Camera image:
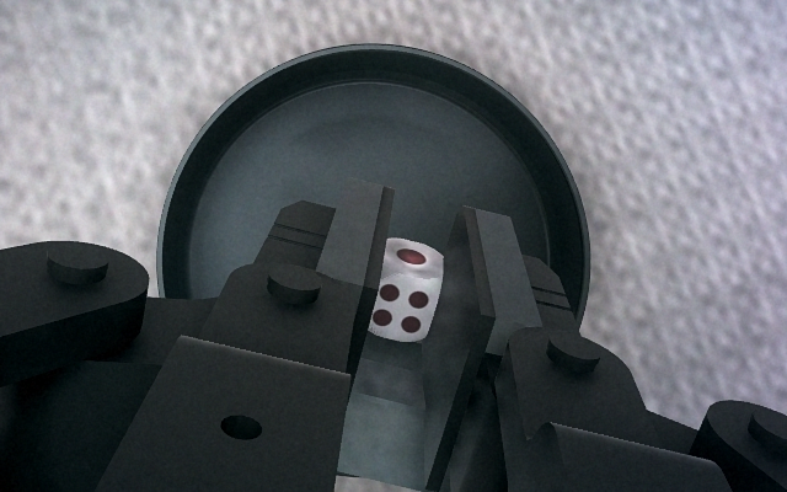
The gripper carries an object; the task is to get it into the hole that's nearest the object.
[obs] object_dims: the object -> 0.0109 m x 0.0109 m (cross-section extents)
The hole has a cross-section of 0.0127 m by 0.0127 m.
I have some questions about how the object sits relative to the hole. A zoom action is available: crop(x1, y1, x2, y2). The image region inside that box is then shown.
crop(290, 230, 480, 420)
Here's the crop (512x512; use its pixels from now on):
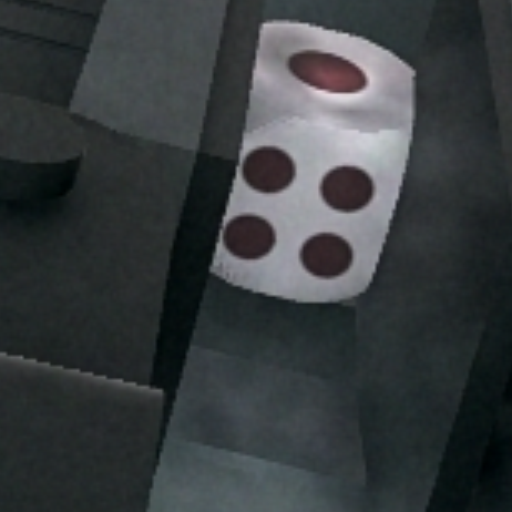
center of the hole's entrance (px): [266, 322]
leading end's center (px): [276, 245]
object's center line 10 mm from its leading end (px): [323, 87]
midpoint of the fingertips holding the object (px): [319, 135]
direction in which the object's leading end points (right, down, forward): [-0.24, 0.86, 0.45]
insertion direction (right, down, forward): [-0.27, 0.94, 0.21]
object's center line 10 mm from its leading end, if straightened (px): [327, 71]
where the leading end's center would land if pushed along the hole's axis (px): [260, 300]
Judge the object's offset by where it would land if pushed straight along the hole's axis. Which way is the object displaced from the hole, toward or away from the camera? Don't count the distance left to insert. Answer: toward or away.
away
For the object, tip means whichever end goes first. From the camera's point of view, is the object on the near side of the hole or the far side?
The far side.
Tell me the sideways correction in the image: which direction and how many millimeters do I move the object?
Right, 0.7 mm
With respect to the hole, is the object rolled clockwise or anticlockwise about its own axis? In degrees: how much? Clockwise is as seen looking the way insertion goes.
clockwise, 1°
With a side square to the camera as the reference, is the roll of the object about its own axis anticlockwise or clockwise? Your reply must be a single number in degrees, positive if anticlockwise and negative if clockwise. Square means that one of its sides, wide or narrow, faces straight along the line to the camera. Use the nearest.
+6
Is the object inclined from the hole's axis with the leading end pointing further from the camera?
yes
